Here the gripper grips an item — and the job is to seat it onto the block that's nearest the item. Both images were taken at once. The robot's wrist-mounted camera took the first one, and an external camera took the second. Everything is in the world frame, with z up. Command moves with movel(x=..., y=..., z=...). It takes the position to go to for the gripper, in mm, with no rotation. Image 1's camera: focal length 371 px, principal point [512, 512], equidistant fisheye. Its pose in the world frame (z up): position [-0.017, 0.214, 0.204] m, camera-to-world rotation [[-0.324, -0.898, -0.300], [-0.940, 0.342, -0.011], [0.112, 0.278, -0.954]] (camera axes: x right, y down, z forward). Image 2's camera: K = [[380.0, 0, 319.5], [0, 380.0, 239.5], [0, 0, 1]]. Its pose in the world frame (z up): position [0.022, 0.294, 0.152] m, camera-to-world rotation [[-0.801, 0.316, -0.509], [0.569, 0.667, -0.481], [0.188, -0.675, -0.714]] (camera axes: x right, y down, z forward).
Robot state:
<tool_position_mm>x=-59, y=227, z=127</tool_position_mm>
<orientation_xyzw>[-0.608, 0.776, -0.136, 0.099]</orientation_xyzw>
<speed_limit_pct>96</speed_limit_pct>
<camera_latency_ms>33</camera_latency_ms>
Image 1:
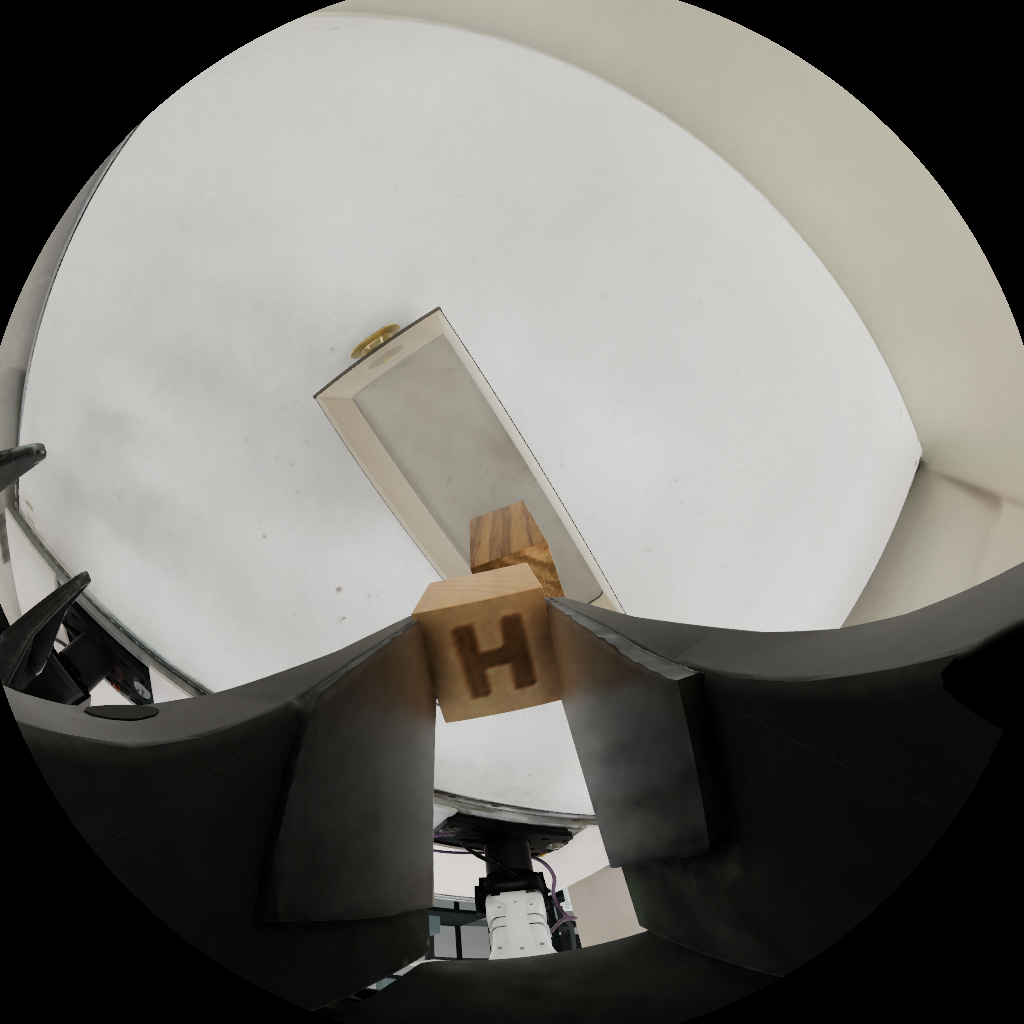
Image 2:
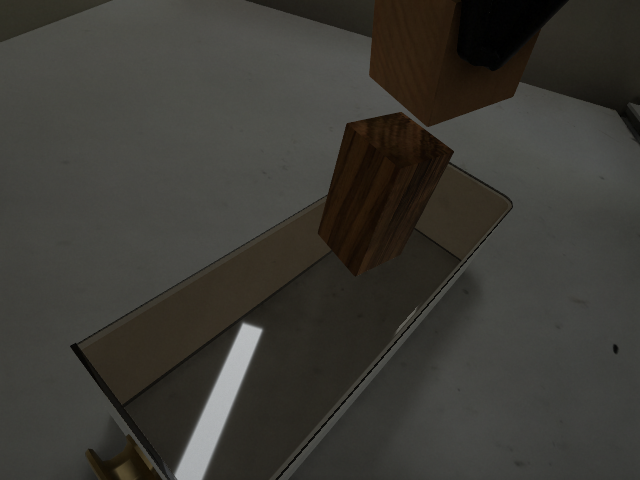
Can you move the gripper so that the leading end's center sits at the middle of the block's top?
movel(x=-67, y=216, z=101)
